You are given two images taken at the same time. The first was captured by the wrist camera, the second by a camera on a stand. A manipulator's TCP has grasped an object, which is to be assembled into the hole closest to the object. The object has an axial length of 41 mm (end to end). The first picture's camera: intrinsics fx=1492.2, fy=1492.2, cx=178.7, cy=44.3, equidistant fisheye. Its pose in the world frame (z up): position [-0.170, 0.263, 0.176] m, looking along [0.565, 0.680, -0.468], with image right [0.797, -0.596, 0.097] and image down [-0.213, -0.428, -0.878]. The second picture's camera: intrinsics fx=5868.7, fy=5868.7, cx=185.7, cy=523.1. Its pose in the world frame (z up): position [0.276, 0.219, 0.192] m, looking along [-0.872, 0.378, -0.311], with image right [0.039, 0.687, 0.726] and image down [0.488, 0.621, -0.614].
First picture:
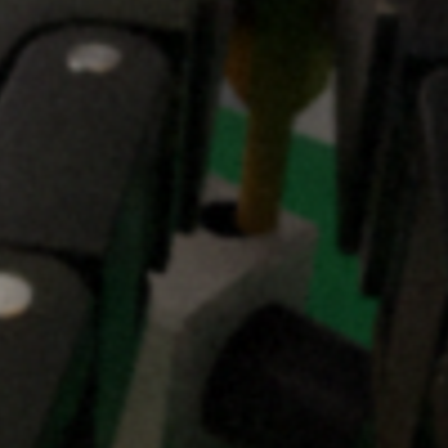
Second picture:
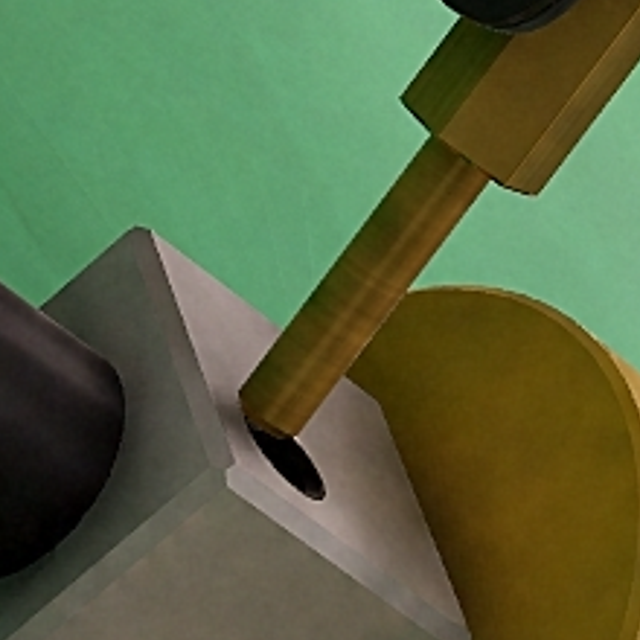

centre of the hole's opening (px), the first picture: (229,219)
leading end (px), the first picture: (256,224)
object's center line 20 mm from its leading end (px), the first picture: (273,101)
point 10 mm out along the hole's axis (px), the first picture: (239,148)
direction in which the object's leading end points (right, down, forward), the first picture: [-0.05, 0.75, 0.66]
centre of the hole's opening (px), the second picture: (285,454)
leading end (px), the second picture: (260,422)
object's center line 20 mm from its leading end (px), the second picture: (439,185)
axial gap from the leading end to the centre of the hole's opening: 0.9 mm
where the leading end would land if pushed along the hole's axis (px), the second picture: (251,430)
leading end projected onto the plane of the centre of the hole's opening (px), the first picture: (255,231)
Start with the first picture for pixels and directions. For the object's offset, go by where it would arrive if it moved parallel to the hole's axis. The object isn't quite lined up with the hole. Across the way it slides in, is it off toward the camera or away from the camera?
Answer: toward
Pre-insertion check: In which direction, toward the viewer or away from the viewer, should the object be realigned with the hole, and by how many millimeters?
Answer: Away from the viewer, 1.6 mm
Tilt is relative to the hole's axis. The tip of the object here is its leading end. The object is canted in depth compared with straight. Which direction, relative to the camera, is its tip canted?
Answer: Away from the camera
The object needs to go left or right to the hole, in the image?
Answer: Left
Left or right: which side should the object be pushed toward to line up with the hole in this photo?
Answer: left
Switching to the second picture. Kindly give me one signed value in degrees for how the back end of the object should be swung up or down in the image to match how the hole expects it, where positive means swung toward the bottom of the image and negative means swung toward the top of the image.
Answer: +12°
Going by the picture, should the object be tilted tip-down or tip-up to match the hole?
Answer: tip-up
